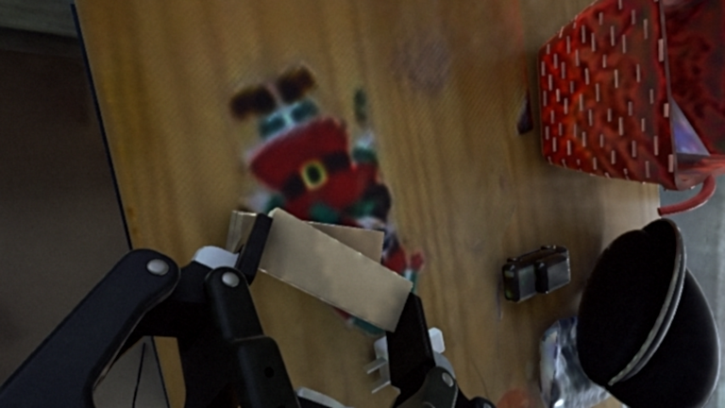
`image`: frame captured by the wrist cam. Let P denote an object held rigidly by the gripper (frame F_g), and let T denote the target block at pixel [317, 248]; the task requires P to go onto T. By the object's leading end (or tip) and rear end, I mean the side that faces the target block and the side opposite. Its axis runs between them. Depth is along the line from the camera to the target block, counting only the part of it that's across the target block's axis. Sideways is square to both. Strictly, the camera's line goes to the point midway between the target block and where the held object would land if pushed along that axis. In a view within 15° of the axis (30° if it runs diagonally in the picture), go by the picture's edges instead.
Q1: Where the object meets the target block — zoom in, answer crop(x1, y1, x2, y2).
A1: crop(200, 130, 460, 390)
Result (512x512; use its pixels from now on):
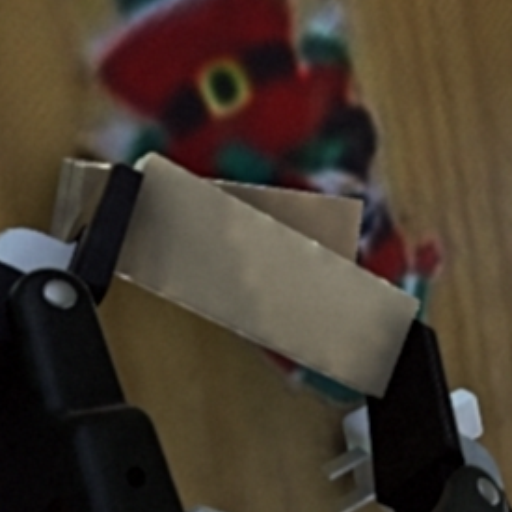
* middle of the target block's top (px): [232, 232]
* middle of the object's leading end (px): [252, 280]
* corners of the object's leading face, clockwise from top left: [138, 159], [391, 297], [355, 389], [82, 258]
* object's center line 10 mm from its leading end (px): [267, 281]
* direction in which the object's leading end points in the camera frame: [-0.44, 0.14, 0.89]
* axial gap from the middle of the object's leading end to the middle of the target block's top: 8 mm
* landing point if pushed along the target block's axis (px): [240, 274]
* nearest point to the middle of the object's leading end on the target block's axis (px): [243, 236]
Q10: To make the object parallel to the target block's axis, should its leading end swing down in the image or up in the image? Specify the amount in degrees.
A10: up, 7°
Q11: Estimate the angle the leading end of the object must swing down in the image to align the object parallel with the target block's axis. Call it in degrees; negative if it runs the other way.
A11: -7
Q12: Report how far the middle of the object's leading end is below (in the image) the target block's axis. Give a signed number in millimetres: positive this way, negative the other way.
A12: 9
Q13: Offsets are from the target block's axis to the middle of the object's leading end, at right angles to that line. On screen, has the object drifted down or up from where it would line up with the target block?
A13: Down
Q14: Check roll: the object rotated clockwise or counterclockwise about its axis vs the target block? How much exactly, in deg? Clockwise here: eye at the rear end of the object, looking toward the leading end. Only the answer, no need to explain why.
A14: clockwise, 22°
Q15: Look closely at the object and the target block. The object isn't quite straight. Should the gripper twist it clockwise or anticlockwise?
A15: anticlockwise
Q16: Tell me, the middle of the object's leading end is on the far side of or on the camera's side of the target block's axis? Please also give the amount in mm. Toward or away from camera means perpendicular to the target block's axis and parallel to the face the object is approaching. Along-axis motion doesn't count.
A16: far side, 7 mm
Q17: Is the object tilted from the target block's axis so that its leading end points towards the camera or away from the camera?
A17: away
